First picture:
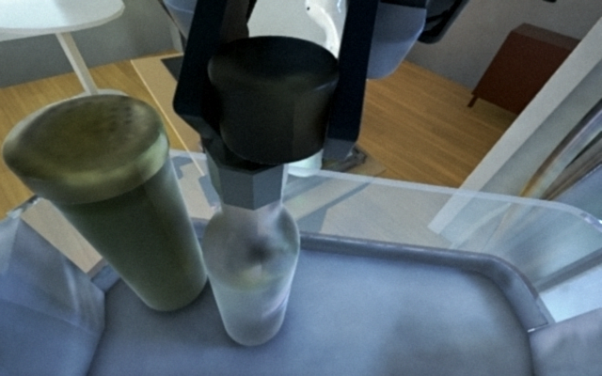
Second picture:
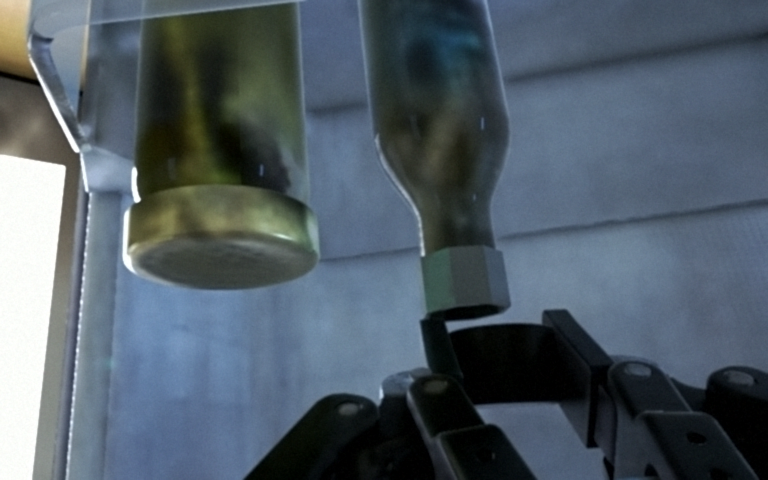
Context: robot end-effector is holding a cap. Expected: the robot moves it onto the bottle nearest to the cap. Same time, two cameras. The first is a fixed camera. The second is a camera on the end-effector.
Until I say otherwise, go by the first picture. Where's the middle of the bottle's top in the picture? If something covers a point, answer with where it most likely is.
(249, 144)
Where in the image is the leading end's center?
(277, 128)
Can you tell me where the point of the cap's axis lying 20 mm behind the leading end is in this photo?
(276, 57)
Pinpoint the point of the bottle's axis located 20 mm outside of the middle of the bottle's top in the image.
(247, 81)
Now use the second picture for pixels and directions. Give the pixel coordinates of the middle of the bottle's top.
(466, 313)
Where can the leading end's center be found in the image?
(498, 332)
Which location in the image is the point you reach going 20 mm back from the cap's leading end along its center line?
(505, 406)
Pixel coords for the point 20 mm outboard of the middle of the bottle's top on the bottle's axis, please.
(476, 385)
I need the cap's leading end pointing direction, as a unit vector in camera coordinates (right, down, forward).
[-0.04, -0.95, 0.32]
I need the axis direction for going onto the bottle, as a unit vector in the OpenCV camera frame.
[-0.10, -0.94, 0.32]
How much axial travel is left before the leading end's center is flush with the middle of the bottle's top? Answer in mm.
6.5 mm
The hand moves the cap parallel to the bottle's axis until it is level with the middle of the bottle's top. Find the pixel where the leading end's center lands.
(494, 309)
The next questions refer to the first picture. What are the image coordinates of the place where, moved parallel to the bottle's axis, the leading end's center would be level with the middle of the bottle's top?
(275, 146)
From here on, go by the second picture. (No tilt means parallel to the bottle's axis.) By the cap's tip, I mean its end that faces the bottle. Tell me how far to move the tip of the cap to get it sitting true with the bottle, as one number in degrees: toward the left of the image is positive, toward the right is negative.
3°
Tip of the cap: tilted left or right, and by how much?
Right by 3°
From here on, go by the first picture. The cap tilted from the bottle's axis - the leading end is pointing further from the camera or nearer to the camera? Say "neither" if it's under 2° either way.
neither
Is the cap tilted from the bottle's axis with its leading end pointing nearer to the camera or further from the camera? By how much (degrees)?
0°
